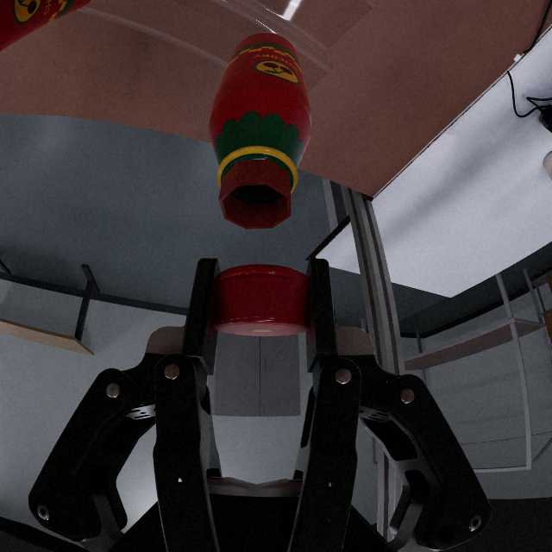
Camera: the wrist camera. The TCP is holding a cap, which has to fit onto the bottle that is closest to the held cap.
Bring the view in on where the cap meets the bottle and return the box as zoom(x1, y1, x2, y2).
zoom(110, 100, 380, 370)
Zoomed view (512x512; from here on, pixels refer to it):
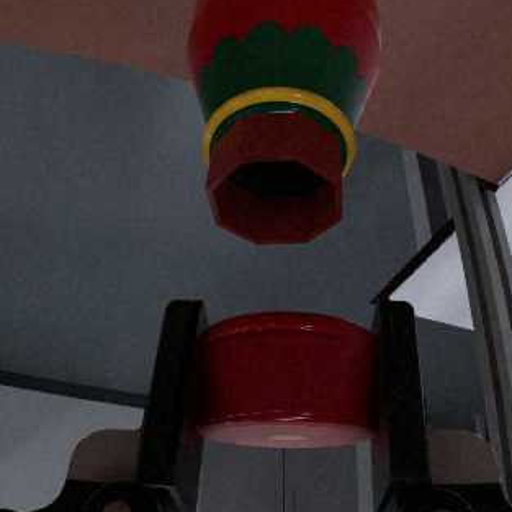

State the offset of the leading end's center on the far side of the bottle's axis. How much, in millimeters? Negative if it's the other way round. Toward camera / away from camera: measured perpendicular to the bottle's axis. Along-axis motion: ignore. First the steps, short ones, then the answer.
Leading end at (289, 342), bottle at (275, 204)
Gap along the axis ≈ 28.7 mm
Pushed straight on, it lands at (291, 228)
Its miss has a component of 24.1 px farther from the camera
Scale that way ≈ 2.91 px/mm
Offset = 24.1 / 2.91 = 8.3 mm
So: 8.3

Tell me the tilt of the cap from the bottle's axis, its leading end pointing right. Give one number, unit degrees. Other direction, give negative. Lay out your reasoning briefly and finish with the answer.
Leading end at (289, 342)
10 mm back along its center line: (288, 392)
If it were straight, that would be at (288, 390)
The difference has a component of 0.2 px left
At about 5.24 px/mm, that's 0.2 / 5.24 = 0.0 mm
Its tail end leans asin(0.0 / 10) = 0° that way
So: 0

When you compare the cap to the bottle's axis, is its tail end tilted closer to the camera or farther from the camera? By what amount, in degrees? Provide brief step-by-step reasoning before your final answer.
Leading end at (289, 342)
10 mm back along its center line: (288, 392)
If it were straight, that would be at (288, 390)
The difference has a component of 2.6 px farther from the camera
At about 1.89 px/mm, that's 2.6 / 1.89 = 1.4 mm
Its tail end leans asin(1.4 / 10) = 8° that way, so its leading end points closer to the camera
So: Farther, 8°
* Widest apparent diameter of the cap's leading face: 182 px
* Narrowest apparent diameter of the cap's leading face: 59 px
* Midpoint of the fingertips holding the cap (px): (290, 328)
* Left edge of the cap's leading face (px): (198, 340)
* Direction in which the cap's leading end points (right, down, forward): [0.00, -0.94, 0.33]
